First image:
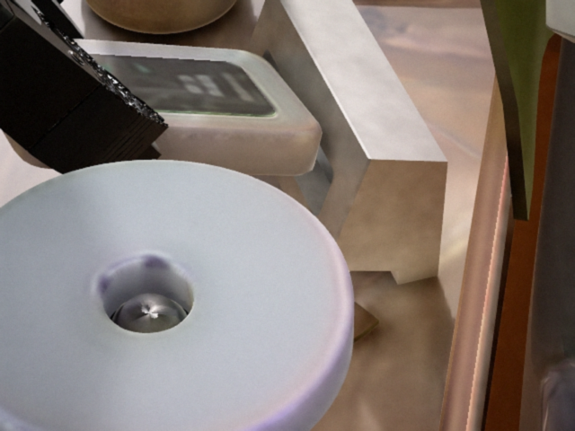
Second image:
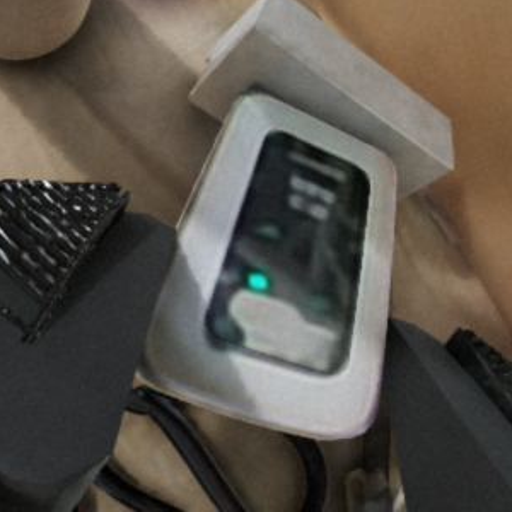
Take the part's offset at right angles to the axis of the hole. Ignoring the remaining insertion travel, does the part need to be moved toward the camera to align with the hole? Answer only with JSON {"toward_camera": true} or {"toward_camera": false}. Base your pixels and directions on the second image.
{"toward_camera": false}
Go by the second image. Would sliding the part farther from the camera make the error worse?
No
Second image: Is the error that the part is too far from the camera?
No
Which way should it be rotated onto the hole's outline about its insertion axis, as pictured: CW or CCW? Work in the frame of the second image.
CW
